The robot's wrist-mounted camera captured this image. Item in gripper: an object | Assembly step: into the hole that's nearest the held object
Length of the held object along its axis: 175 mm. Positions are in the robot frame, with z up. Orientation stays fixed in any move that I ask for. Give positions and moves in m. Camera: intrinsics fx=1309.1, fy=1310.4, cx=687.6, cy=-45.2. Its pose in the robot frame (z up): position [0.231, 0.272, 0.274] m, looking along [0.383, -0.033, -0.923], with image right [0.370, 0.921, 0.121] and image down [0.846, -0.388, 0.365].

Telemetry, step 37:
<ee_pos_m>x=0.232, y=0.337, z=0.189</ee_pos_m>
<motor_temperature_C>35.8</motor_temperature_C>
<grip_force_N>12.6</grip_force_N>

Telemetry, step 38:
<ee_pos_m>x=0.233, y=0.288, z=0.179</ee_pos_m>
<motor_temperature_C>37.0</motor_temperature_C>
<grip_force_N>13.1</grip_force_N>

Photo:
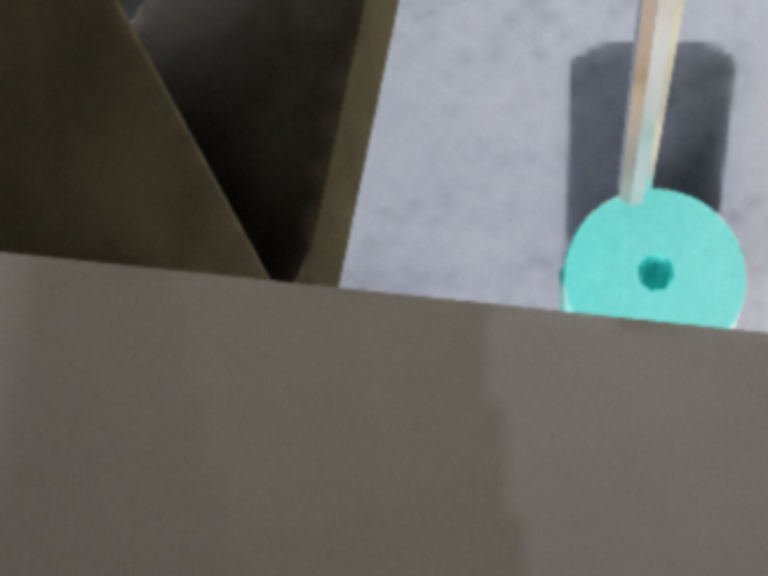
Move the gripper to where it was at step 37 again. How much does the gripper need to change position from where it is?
x=-0.001, y=0.049, z=0.010
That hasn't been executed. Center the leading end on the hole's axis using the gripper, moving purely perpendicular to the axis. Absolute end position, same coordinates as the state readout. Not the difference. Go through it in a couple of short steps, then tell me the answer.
Now at x=0.233, y=0.288, z=0.179
Move by x=0.003, y=0.004, z=0.002
x: 0.233 + 0.003 = 0.236
y: 0.288 + 0.004 = 0.292
z: 0.179 + 0.002 = 0.181
Final answer: x=0.236, y=0.292, z=0.181
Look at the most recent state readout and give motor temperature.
37.0 C
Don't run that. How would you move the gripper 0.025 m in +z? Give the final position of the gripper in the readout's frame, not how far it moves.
x=0.233, y=0.288, z=0.204
